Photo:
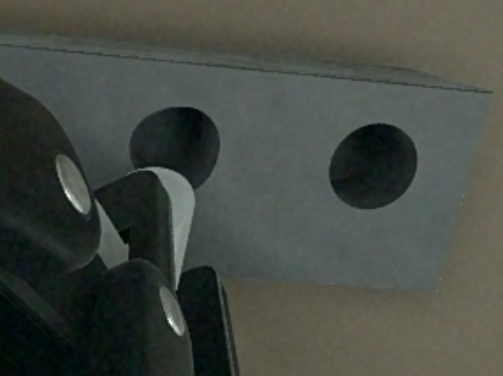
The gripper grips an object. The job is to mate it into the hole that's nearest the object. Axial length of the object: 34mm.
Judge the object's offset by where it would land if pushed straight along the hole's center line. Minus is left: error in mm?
-7.1 mm
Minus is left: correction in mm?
7.1 mm
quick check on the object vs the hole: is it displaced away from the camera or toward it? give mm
away from the camera, 7.5 mm
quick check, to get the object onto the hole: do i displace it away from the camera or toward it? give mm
toward the camera, 7.5 mm
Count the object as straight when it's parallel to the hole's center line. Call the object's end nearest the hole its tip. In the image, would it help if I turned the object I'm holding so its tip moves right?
No
